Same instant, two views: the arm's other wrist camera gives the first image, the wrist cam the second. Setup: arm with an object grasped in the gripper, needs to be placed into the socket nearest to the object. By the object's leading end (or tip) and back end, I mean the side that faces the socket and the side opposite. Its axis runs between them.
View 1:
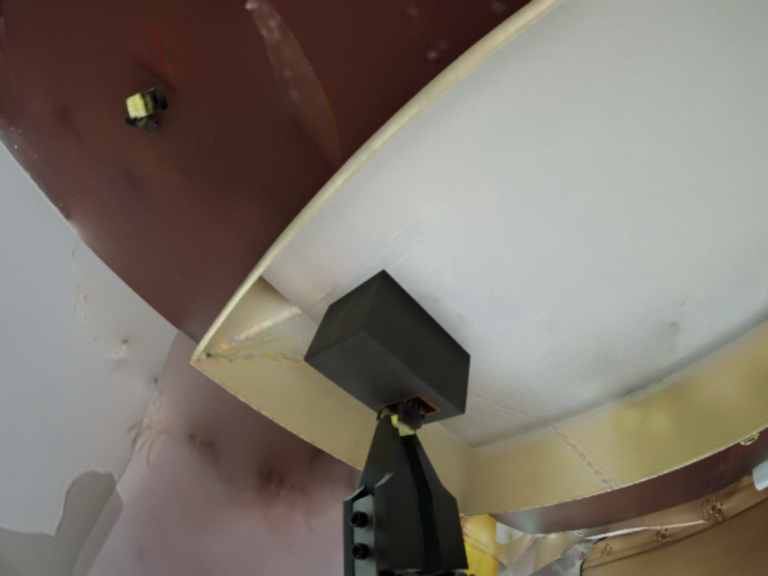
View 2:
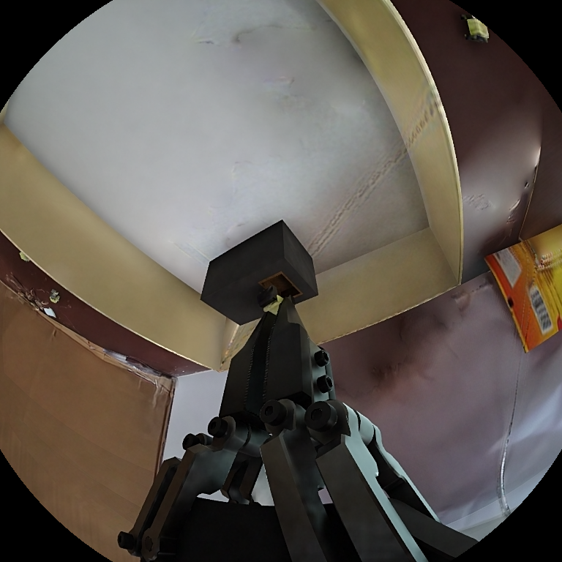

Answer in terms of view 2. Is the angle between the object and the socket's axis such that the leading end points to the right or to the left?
left

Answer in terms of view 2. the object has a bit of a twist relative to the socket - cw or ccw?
ccw

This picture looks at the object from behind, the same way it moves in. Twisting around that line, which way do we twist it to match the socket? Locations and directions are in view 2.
Clockwise.

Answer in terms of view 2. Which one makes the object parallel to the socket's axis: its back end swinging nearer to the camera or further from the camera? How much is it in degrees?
nearer, 1°

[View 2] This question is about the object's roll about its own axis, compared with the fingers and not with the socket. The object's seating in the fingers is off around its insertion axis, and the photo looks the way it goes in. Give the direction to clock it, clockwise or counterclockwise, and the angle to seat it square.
clockwise, 5°

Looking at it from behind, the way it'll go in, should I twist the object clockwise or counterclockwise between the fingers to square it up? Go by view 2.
clockwise

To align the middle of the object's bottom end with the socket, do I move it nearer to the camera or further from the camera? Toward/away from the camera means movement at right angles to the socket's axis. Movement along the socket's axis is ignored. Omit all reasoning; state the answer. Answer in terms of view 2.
nearer

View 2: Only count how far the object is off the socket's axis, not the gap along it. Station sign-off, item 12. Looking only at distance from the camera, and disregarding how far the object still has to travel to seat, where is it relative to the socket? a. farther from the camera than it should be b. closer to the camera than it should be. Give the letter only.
a

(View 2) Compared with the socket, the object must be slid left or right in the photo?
Right
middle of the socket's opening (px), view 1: (410, 408)
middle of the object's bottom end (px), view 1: (402, 407)
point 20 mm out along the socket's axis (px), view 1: (400, 454)
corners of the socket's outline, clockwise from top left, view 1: (384, 406), (418, 396), (437, 410), (403, 419)
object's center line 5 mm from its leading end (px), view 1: (399, 419)
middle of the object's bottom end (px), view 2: (275, 293)
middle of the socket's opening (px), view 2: (281, 288)
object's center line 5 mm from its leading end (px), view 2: (276, 301)
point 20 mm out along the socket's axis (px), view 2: (282, 323)
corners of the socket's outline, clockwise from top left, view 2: (261, 283), (281, 273), (300, 293), (281, 301)
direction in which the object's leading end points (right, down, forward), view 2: [-0.16, -0.75, 0.64]
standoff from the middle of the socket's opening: 1.4 mm
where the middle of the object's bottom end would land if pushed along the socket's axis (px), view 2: (275, 291)
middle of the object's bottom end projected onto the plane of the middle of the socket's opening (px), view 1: (403, 404)
